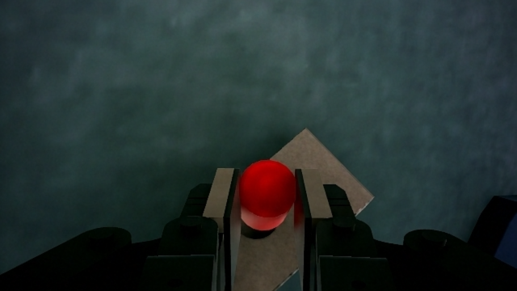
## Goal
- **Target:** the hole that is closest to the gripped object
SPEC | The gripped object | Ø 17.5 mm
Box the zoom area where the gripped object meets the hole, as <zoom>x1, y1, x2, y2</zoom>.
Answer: <zoom>210, 170, 320, 280</zoom>
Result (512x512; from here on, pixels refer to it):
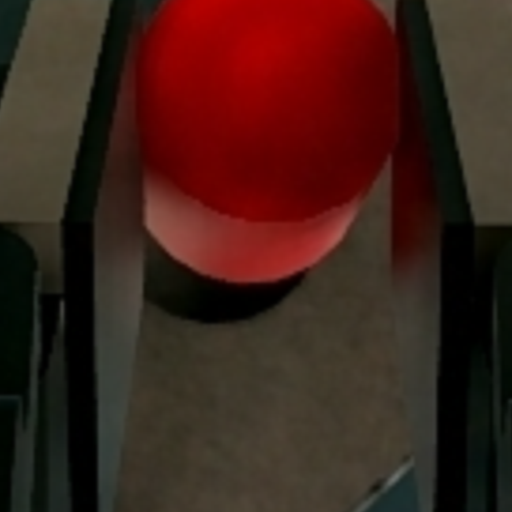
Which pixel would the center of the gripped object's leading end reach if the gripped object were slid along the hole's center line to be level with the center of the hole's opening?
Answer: (248, 225)
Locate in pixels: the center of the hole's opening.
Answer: (215, 214)
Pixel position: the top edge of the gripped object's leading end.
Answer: (245, 52)
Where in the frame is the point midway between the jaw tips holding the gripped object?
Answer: (267, 176)
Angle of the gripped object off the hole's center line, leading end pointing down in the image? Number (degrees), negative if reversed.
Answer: -1
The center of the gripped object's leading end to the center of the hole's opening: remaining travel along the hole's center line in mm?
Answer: Hard to tell when looking along the axis: roughly 20 to 42 mm. A look from the side would help.
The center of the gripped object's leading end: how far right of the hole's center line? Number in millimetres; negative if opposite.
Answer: 3
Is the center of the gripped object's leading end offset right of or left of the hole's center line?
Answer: right
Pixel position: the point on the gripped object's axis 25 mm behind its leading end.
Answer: (268, 95)
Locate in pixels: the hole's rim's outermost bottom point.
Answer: (215, 324)
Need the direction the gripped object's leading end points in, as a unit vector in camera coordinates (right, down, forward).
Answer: [-0.05, 0.30, 0.95]
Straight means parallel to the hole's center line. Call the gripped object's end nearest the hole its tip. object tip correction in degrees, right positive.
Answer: 4
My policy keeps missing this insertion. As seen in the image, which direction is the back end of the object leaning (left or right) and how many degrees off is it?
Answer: Right, 4 degrees
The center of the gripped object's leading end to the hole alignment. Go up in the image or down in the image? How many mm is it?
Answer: up, 1 mm
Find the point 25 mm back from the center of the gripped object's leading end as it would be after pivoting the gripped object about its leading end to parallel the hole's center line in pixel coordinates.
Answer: (243, 90)
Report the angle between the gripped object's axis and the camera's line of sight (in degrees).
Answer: 11 deg
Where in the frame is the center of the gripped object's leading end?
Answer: (246, 168)
